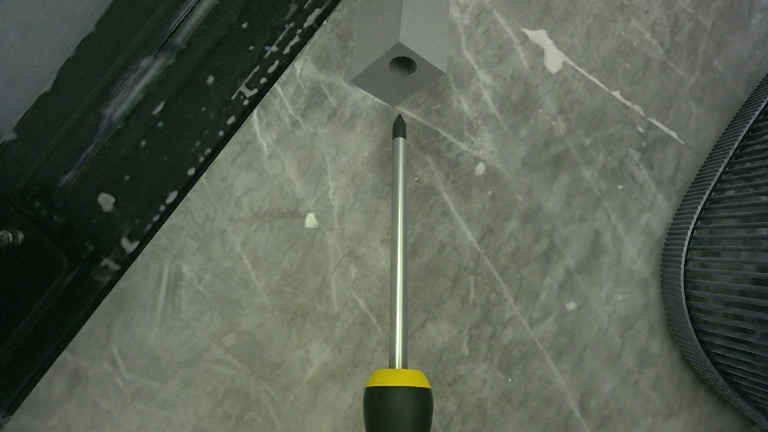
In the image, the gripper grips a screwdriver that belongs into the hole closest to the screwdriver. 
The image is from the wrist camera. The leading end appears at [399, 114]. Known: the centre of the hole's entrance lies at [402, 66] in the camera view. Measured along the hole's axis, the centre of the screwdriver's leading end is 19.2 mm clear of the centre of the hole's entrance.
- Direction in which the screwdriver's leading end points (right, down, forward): [0.02, -0.90, 0.44]
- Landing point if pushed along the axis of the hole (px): [403, 77]
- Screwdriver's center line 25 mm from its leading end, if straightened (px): [394, 167]

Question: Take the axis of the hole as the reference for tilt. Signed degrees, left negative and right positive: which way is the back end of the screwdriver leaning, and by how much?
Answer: +4°

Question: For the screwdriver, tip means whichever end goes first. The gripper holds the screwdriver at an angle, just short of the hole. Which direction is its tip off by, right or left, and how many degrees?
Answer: Left, 4 degrees

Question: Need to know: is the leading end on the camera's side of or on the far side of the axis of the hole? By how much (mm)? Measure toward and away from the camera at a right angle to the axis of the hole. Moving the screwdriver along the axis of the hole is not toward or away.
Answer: 6.7 mm to the far side

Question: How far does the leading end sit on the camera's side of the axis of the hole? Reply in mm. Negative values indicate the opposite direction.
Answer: -6.7

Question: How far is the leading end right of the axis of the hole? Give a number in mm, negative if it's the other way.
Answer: 0.6

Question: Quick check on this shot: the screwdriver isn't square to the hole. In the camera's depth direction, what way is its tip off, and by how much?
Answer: Away from the camera, 5°
